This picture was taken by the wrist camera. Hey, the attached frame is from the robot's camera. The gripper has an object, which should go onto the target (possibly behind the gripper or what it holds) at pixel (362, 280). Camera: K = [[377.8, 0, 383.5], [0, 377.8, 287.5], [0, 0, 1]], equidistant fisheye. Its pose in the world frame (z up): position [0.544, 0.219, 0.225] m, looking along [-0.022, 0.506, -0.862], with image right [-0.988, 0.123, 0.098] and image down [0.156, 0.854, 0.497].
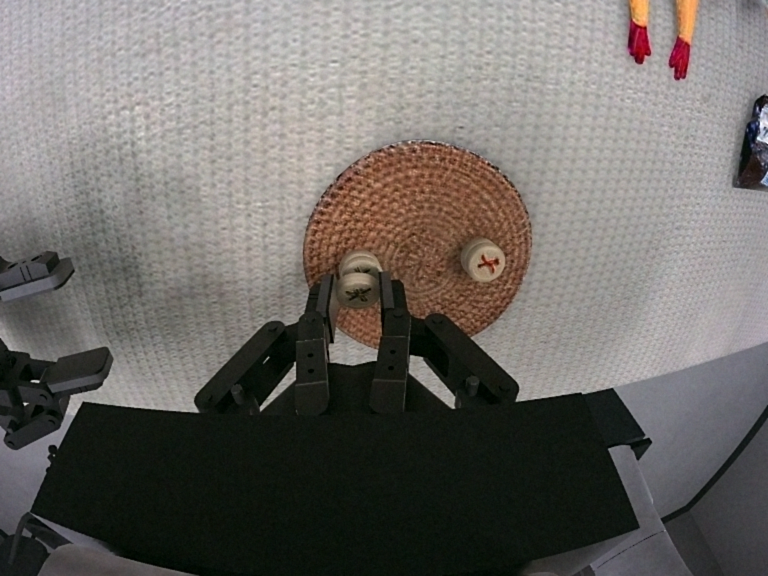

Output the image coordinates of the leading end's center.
x=357, y=285
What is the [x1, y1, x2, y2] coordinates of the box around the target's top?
[341, 261, 383, 297]
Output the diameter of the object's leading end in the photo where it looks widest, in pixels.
43
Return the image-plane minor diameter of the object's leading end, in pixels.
27
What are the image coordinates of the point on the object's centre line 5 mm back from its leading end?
x=357, y=292
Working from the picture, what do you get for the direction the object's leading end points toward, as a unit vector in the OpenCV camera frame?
[-0.05, -0.78, 0.62]
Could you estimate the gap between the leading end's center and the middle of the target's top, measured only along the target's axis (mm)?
7
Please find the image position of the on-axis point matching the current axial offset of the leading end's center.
x=362, y=285
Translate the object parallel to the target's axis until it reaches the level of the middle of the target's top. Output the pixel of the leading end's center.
x=357, y=279
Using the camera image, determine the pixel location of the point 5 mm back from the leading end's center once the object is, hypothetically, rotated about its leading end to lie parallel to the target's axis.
x=358, y=289
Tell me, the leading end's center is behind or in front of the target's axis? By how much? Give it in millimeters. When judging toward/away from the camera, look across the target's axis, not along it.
1 mm in front
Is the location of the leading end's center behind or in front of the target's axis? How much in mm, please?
1 mm in front
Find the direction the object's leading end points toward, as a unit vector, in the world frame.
[-0.09, -0.35, -0.93]
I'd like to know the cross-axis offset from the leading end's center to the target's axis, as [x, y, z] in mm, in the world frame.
[-2.9, 0.9, 0.0]
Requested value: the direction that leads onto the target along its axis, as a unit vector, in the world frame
[0.00, 0.00, -1.00]
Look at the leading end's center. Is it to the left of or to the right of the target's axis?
Left
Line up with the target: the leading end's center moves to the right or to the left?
Right
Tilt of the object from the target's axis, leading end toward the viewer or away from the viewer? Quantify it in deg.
21 deg toward
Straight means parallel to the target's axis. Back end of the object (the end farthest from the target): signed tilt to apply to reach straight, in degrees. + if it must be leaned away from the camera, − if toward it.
-21°
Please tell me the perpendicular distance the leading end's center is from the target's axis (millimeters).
3
